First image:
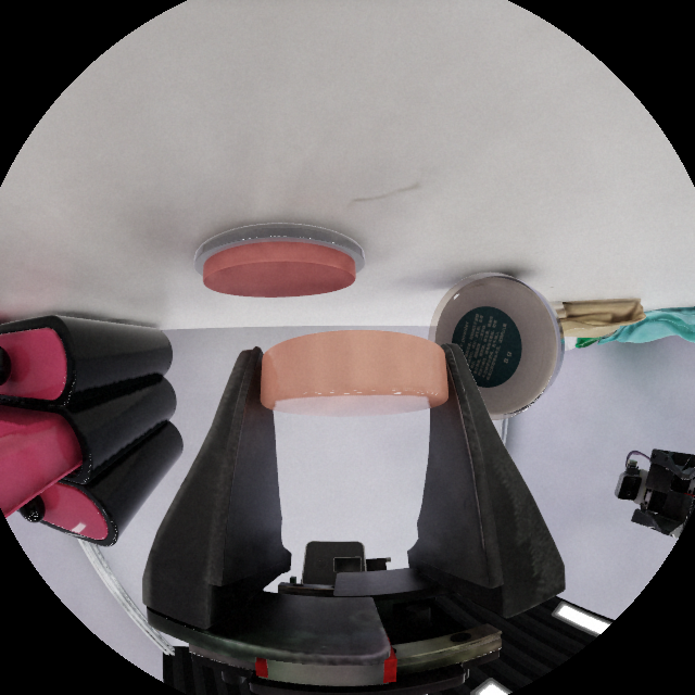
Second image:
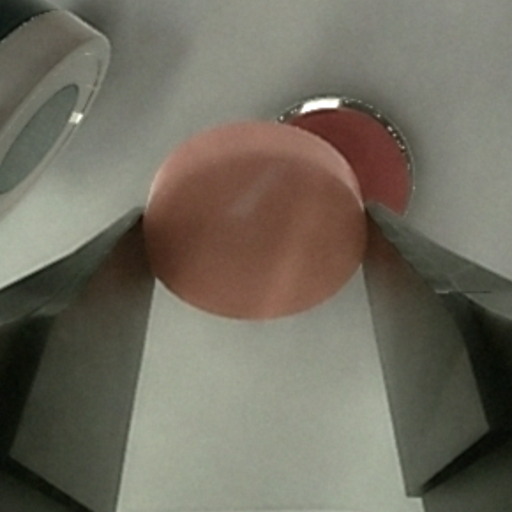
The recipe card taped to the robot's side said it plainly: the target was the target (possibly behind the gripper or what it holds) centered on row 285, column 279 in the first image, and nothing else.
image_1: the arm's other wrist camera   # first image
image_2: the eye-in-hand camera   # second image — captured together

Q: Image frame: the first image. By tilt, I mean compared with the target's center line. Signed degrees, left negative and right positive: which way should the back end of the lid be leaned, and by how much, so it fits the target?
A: +3°
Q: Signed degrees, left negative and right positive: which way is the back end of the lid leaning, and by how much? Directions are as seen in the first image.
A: -3°
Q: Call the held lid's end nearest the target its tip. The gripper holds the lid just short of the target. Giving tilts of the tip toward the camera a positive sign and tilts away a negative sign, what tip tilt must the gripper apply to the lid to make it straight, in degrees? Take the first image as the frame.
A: +21°
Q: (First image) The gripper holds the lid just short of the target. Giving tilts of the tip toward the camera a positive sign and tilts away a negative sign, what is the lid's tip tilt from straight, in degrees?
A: -21°
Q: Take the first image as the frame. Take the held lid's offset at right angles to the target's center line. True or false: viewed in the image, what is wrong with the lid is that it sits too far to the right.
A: True
